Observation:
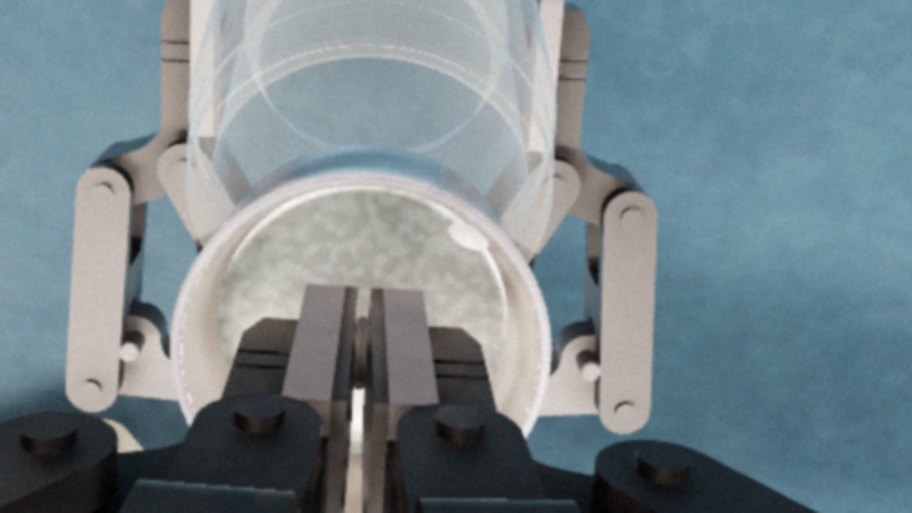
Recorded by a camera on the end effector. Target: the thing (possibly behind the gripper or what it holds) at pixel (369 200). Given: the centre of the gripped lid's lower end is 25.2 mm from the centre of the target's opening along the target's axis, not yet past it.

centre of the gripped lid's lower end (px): (364, 297)
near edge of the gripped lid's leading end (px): (370, 144)
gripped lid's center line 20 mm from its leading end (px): (361, 352)
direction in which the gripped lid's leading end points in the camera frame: [0.00, -0.27, 0.96]
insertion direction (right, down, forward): [0.01, -0.57, 0.82]
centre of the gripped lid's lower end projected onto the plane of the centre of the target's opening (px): (368, 198)
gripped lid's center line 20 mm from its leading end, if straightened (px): (360, 393)
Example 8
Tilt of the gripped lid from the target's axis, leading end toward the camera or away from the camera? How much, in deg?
19° away
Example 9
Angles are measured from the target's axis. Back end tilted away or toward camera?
toward
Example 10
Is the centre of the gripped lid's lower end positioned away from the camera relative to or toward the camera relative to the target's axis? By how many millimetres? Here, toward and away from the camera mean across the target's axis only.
0.2 mm toward
